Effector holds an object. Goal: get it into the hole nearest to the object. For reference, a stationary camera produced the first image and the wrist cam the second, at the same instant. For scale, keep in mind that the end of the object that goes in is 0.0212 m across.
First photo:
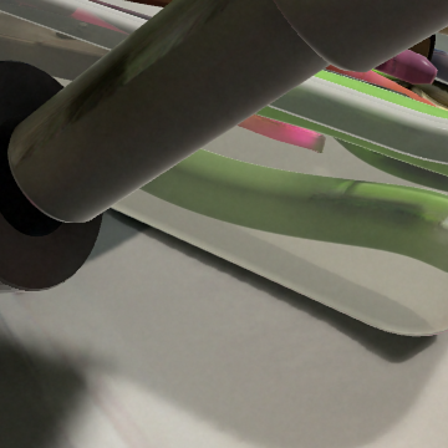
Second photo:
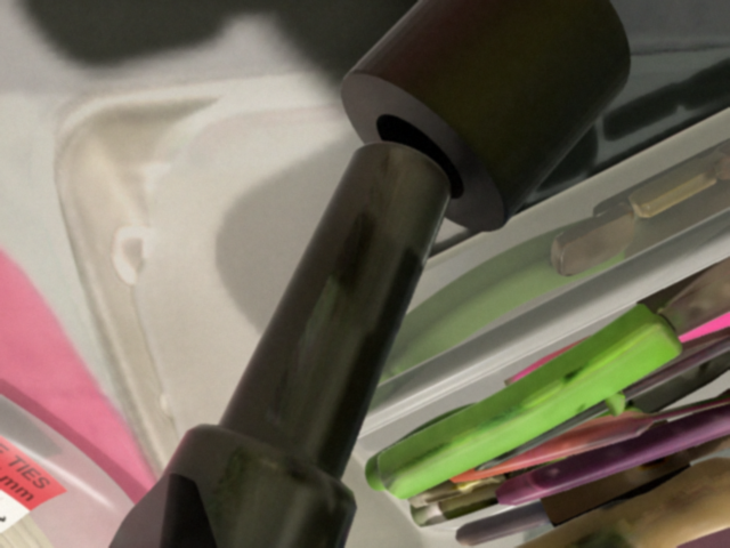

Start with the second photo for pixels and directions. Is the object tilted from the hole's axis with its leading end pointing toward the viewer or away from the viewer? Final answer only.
Away
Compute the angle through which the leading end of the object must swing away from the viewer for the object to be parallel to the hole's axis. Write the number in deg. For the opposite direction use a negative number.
-14.0
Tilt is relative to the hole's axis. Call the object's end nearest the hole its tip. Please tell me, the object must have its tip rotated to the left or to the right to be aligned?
To the right.
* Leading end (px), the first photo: [52, 174]
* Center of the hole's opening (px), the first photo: [32, 175]
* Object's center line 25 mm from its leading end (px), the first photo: [151, 102]
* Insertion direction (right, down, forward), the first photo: [-0.88, 0.08, 0.48]
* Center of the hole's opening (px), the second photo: [419, 158]
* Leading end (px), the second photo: [402, 174]
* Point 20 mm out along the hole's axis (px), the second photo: [349, 232]
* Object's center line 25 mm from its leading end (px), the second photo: [353, 286]
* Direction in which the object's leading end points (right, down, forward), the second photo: [0.37, -0.85, 0.37]
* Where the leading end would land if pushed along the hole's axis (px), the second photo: [418, 157]
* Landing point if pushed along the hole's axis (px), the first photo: [33, 177]
